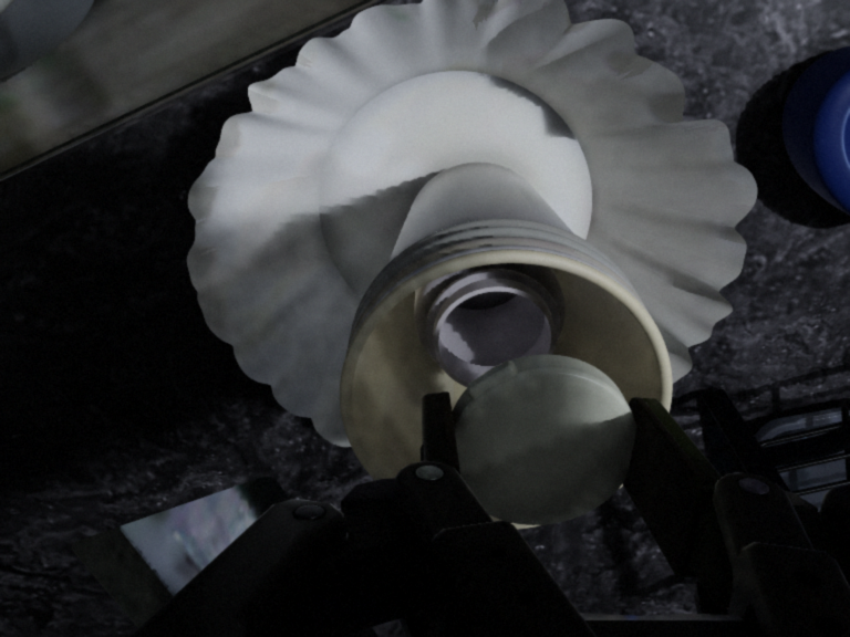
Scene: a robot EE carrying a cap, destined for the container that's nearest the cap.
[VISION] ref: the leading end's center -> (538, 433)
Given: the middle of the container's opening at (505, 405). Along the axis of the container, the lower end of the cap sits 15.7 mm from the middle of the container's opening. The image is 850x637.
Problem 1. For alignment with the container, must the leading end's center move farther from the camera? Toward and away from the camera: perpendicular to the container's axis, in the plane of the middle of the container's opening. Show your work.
Leading end at (538, 433), container at (505, 405)
Gap along the axis ≈ 15.7 mm
Pushed straight in, it lands at (530, 397)
Its miss has a component of 3.8 px closer to the camera
Scale that way ≈ 3.28 px/mm
Offset = 3.8 / 3.28 = 1.2 mm
=> yes
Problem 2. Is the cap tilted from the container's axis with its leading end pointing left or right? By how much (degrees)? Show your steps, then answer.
Leading end at (538, 433)
10 mm back along its center line: (545, 459)
If it were straight, that would be at (543, 459)
The difference has a component of 2.0 px right
At about 4.5 px/mm, that's 2.0 / 4.5 = 0.4 mm
Its rear end leans asin(0.4 / 10) = 2° that way, so its leading end points left
=> left, 2°
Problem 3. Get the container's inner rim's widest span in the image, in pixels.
308 px
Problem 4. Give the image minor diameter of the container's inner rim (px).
258 px
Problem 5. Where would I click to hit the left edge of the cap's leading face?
(448, 450)
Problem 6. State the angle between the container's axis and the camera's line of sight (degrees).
34°
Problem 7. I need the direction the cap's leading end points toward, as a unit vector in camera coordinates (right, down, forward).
[-0.02, -0.44, 0.90]
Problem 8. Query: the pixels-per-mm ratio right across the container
3.9
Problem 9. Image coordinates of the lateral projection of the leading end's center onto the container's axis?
(510, 441)
